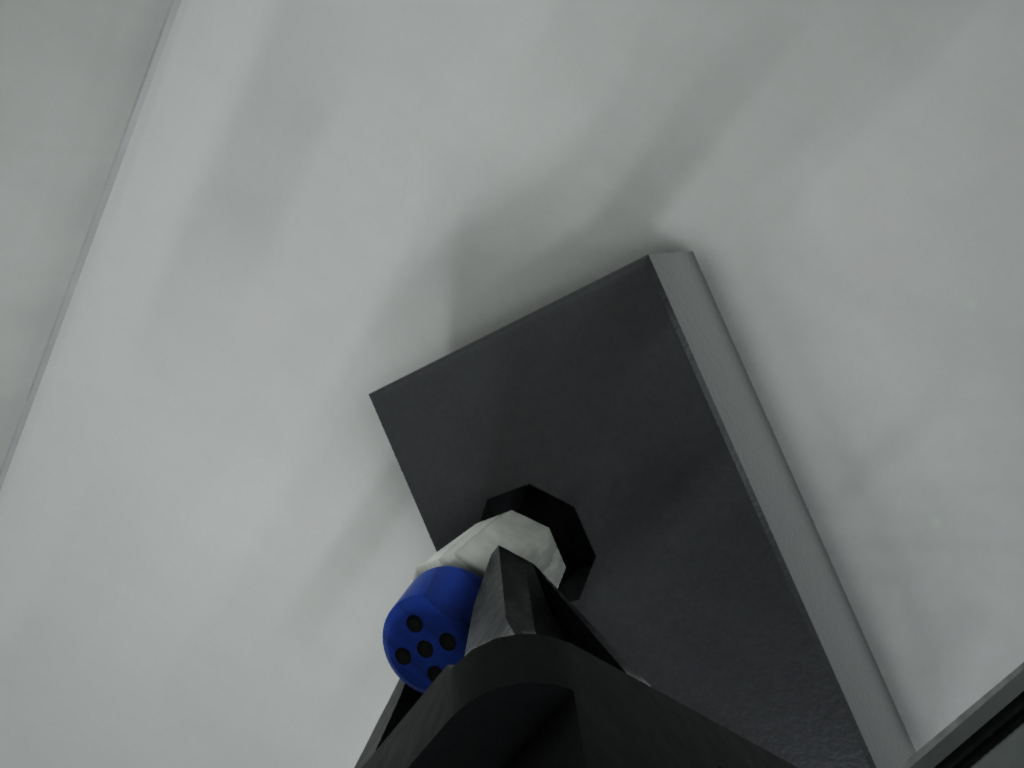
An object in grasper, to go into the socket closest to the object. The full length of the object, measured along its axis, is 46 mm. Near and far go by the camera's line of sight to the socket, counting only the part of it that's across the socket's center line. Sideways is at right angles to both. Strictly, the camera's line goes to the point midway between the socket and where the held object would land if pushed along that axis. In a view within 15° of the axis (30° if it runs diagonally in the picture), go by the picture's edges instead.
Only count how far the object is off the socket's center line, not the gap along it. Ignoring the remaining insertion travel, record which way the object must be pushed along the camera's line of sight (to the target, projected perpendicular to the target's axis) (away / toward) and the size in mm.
Toward, 2.8 mm

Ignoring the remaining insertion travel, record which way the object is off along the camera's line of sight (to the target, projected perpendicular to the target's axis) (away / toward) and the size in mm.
Away, 2.8 mm

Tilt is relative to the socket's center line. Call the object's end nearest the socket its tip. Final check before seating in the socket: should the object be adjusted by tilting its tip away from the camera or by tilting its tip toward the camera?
It should be adjusted by tilting its tip 8° toward the camera.

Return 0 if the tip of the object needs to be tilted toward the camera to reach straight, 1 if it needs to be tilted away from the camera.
0

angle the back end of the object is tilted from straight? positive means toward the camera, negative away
+8°
